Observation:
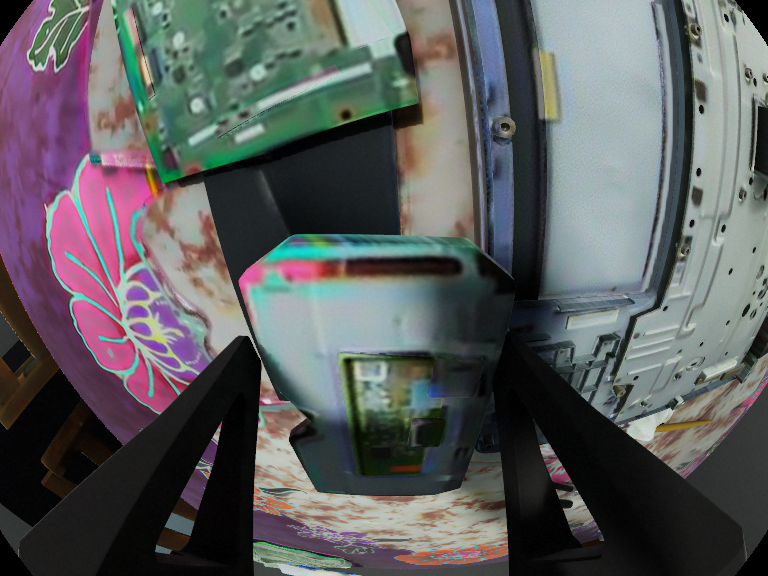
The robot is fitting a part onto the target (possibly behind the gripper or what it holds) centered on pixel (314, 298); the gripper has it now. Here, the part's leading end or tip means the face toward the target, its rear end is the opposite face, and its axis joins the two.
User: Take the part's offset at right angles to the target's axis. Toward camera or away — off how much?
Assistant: 14.2 mm away from the camera.

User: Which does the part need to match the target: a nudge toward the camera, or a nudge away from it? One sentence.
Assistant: It needs a nudge toward the camera.

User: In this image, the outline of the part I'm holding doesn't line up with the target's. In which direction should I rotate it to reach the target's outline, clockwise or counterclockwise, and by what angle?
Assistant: Counterclockwise, 3.6°.

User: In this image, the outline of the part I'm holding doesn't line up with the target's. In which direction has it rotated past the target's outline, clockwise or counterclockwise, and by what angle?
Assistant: Clockwise, 3.6°.

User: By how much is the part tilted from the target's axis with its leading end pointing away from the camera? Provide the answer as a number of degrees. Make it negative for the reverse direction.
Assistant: 4.3

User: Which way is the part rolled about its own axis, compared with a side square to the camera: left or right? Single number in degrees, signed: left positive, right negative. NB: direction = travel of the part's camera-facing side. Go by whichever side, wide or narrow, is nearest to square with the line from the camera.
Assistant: 2.7

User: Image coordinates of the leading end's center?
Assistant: [380, 407]

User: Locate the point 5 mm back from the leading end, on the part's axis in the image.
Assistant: [379, 419]

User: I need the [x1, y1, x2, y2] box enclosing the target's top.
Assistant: [202, 117, 410, 405]

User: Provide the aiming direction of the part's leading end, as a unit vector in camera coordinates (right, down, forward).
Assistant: [0.02, -0.45, 0.89]

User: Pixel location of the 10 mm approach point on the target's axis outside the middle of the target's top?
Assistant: [307, 313]

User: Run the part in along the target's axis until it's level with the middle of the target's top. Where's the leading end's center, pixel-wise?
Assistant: [385, 345]

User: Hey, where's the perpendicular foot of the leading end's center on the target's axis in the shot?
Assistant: [289, 356]
